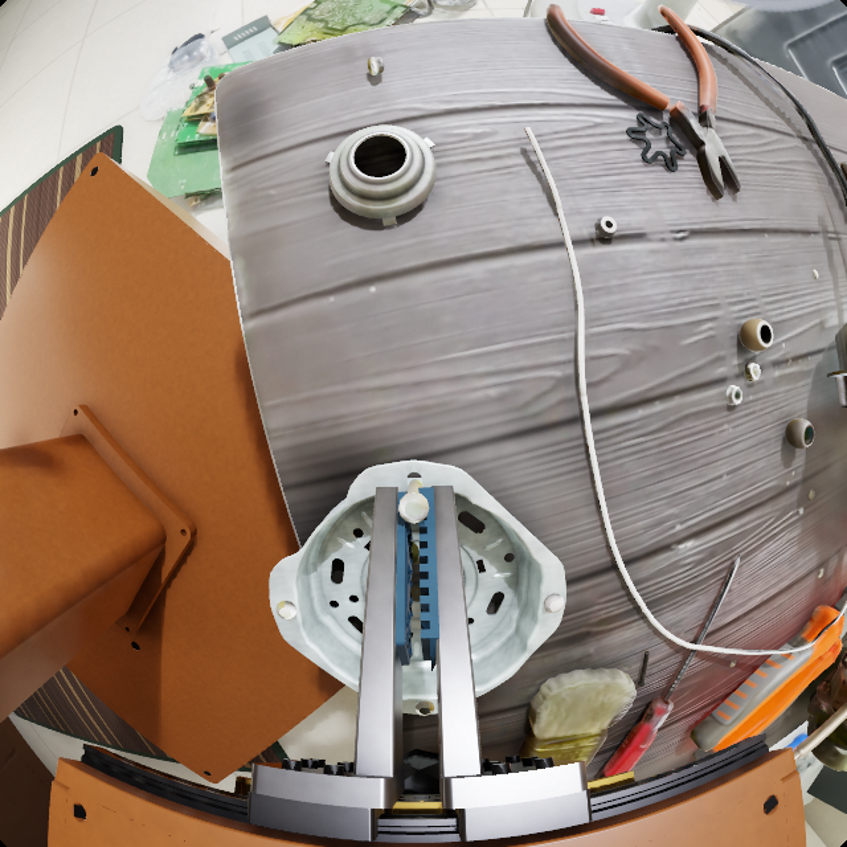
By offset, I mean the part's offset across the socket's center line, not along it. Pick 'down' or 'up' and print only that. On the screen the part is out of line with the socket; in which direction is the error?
down
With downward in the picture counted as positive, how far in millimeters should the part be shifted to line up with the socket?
-1.6 mm
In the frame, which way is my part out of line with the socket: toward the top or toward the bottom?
bottom
